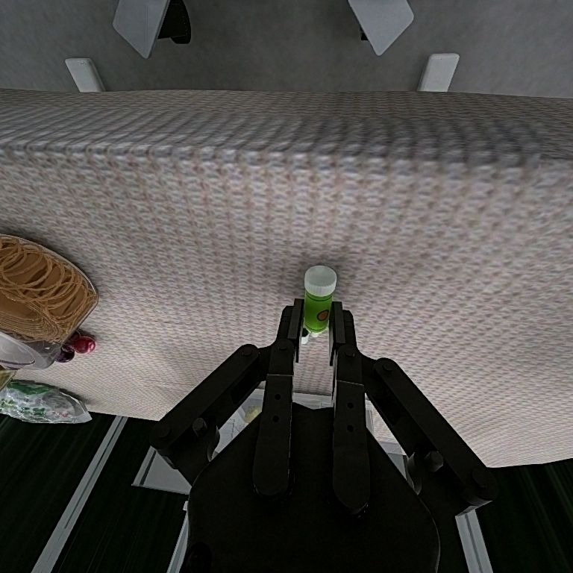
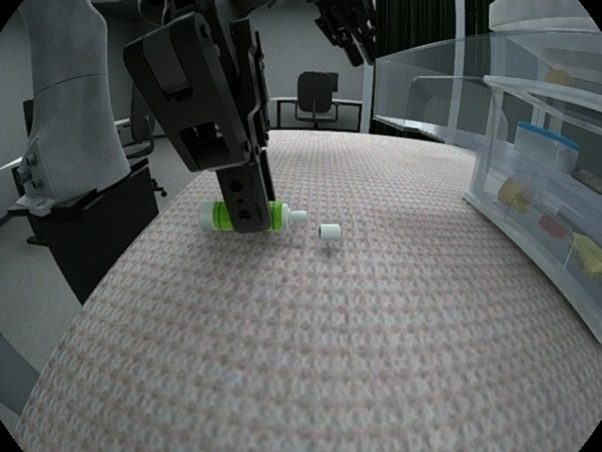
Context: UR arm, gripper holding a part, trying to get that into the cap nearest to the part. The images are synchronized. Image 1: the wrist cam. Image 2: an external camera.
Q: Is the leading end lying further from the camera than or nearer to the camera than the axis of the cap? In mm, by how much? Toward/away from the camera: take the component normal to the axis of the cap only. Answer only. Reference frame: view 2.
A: 5.3 mm further
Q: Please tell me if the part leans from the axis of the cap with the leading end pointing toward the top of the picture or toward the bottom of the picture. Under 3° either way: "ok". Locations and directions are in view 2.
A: ok
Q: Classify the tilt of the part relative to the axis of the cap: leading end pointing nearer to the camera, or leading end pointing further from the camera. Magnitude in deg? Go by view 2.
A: 1° nearer
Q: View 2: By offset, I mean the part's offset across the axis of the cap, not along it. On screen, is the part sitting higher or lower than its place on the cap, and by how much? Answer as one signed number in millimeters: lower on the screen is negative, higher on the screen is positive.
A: +9.3 mm
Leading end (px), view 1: (314, 333)
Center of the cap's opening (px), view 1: (303, 332)
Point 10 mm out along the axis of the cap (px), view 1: (303, 325)
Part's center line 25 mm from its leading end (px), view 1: (316, 314)
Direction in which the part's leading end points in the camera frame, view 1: [0.03, 0.68, 0.73]
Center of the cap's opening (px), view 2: (319, 232)
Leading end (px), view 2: (306, 216)
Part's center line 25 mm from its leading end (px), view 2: (264, 215)
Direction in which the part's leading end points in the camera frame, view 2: [1.00, 0.01, 0.01]
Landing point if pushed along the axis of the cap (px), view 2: (319, 216)
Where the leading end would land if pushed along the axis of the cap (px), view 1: (314, 339)
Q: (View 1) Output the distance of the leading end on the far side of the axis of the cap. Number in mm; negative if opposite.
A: -5.4
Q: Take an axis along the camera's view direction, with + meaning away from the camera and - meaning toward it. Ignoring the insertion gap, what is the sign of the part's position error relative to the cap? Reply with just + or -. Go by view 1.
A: -
